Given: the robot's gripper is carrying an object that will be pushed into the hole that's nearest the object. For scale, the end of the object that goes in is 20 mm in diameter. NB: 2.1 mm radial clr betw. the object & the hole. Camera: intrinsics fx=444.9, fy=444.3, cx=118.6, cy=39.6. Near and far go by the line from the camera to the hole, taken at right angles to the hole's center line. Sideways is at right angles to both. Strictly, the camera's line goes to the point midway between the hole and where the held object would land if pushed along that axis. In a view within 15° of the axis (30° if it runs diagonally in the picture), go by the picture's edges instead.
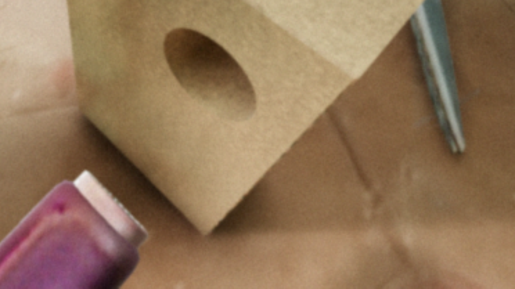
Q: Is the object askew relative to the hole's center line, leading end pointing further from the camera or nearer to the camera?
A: Nearer
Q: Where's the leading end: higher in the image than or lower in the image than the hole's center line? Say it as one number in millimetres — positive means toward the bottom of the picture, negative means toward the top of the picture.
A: 5
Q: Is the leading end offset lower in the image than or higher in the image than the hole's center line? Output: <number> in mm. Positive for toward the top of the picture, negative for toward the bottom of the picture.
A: -5
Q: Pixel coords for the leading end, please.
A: [117, 201]
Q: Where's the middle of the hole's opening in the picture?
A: [206, 76]
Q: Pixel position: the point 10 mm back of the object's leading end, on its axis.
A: [78, 244]
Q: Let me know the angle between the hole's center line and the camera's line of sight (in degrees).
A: 61
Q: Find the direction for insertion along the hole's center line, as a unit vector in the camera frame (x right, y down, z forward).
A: [0.72, -0.56, 0.41]
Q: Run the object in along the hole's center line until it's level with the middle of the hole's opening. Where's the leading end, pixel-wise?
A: [222, 97]
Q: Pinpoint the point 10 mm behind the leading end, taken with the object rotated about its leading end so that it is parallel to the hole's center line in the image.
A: [75, 242]
